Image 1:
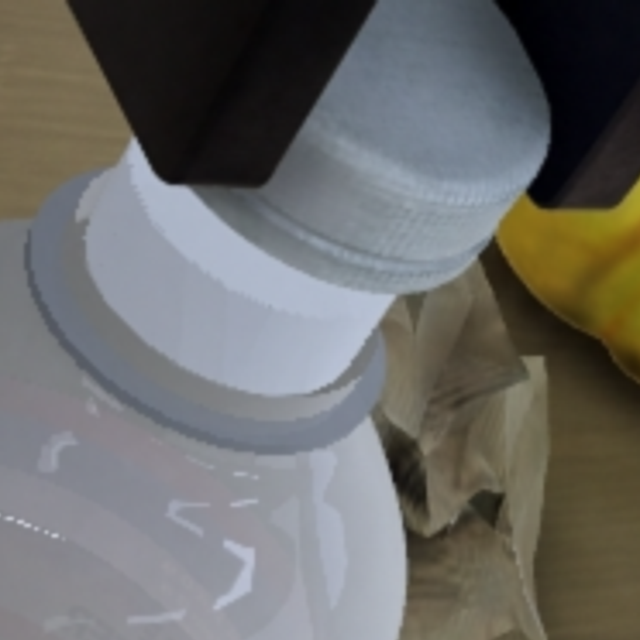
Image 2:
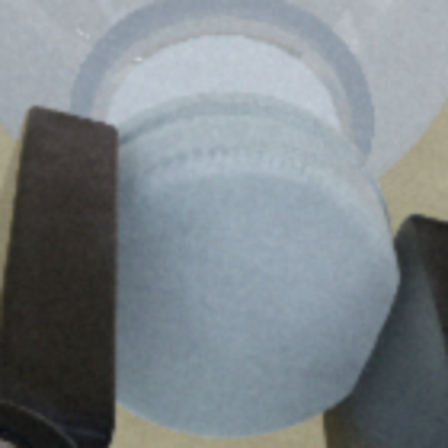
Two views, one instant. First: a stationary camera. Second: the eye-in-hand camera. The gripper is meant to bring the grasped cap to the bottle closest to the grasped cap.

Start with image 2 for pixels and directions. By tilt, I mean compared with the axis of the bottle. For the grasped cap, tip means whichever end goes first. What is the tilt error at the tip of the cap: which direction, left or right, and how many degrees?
Left, 2°

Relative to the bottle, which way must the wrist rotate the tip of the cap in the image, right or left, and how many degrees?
Right, 2 degrees

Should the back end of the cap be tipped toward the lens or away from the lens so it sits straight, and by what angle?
Away from the lens, 5°
